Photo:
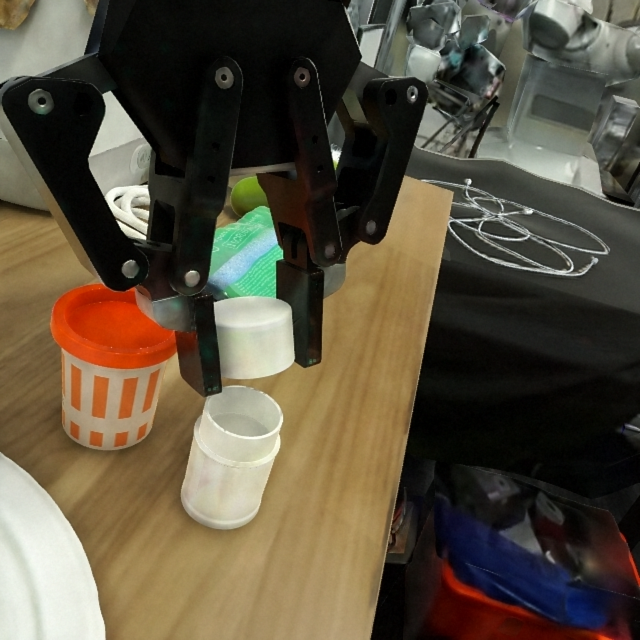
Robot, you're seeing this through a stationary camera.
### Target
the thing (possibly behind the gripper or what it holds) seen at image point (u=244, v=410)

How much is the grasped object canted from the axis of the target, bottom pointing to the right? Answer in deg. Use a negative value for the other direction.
17

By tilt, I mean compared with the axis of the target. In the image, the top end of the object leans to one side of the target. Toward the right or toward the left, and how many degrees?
Toward the left, 17°

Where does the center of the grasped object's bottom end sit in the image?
x=249, y=360

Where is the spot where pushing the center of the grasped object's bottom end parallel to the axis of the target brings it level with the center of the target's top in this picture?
x=239, y=400

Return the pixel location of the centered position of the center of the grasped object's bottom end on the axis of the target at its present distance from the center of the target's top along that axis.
x=255, y=369

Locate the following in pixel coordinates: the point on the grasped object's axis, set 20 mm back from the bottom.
x=245, y=308

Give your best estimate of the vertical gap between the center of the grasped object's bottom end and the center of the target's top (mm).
19.0 mm

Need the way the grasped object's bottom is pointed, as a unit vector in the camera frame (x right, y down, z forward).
[0.03, 0.94, 0.33]

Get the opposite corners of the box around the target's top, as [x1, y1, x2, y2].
[205, 384, 283, 438]

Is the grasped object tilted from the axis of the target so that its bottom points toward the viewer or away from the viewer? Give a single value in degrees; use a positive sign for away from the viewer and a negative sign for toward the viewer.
-11

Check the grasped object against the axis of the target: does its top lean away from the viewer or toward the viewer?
Away

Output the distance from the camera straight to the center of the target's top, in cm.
23.0 cm

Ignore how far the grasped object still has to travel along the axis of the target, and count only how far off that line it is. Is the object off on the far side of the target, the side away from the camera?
Yes

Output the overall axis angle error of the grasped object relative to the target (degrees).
20°
